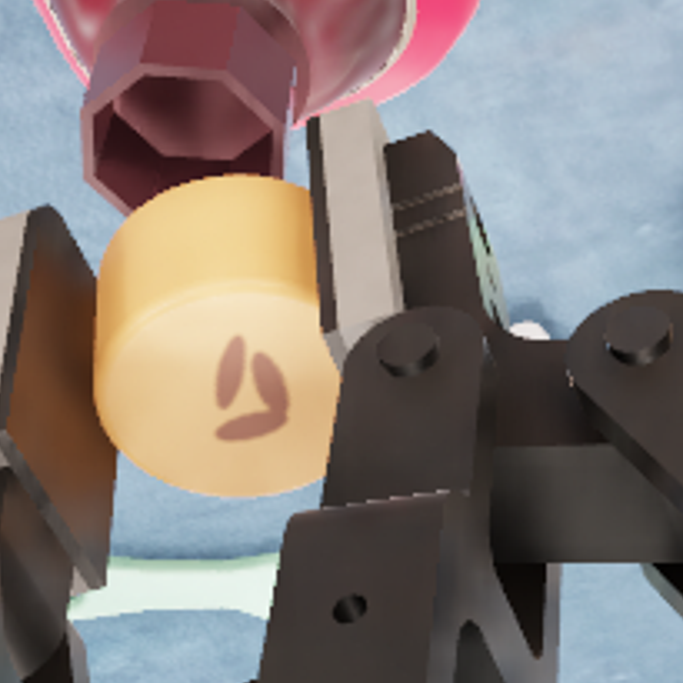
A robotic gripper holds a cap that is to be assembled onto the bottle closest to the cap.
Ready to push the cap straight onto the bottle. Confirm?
No. Swing the cap's back end 7 degrees left, pivoting on its leading end. Move the cap 9 mm left and 3 mm toward the camera. Then guide it straight on.
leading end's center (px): (238, 287)
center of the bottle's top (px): (182, 153)
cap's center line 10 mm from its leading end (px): (240, 348)
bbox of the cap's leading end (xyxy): [97, 173, 378, 391]
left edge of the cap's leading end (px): (98, 270)
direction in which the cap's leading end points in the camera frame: [-0.02, -0.63, 0.77]
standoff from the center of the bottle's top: 18 mm
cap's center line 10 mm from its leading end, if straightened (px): (227, 347)
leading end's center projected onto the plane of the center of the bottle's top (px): (255, 191)
